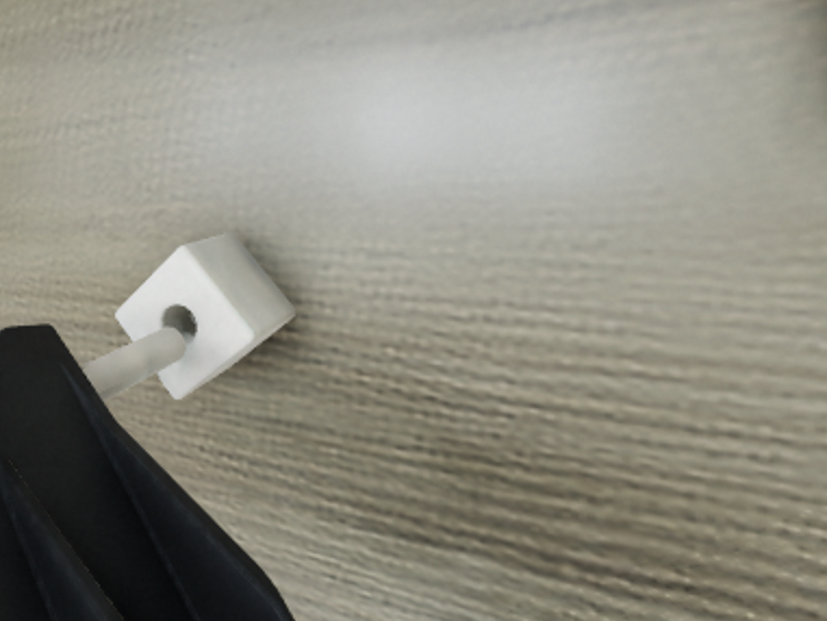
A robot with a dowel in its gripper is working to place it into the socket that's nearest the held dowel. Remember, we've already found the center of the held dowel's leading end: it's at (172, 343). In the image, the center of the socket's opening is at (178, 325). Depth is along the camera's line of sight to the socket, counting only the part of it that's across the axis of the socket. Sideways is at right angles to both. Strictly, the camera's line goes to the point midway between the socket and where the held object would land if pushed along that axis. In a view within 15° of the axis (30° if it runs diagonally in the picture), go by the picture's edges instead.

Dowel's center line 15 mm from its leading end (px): (133, 363)
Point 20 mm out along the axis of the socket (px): (132, 345)
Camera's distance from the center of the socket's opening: 16.8 cm
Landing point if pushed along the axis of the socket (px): (177, 340)

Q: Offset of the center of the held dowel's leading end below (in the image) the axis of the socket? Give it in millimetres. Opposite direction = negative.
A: 3.5

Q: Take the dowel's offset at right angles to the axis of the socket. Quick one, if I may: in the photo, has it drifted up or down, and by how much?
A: Down, 3.5 mm

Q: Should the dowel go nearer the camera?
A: Yes

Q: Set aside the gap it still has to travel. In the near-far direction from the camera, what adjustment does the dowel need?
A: Move it nearer the camera.

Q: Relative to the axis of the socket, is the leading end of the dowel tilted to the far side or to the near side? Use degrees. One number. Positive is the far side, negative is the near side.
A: -6
